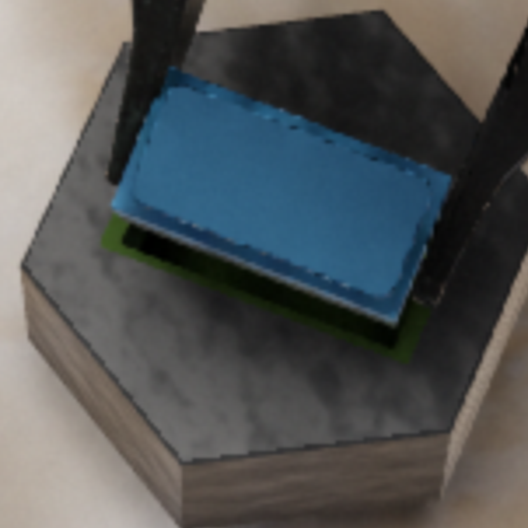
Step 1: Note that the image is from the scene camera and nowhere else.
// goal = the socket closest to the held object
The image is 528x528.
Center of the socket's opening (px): (284, 232)
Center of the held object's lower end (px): (285, 205)
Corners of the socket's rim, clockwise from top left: (177, 118), (448, 220), (393, 349), (119, 244)
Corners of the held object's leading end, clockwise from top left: (176, 84), (450, 191), (395, 328), (122, 220)
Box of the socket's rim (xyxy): [119, 118, 448, 349]
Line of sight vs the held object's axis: 5 deg
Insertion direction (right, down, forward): [0.06, 0.34, 0.94]
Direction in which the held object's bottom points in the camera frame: [0.11, 0.04, 0.99]
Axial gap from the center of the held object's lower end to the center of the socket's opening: 12 mm
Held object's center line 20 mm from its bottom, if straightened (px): (287, 170)
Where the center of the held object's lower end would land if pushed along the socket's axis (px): (284, 226)
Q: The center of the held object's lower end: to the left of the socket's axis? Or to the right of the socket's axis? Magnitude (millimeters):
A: 0 mm
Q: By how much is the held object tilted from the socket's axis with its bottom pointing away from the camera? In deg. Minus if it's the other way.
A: 18
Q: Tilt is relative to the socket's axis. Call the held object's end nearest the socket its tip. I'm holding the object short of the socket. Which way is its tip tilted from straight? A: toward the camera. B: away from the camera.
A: B
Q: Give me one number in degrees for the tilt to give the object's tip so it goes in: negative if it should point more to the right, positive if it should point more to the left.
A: +2°
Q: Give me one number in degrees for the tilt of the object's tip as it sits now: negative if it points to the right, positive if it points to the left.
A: -2°
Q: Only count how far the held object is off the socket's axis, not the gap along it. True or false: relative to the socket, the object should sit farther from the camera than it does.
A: False
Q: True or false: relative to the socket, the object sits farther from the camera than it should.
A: True
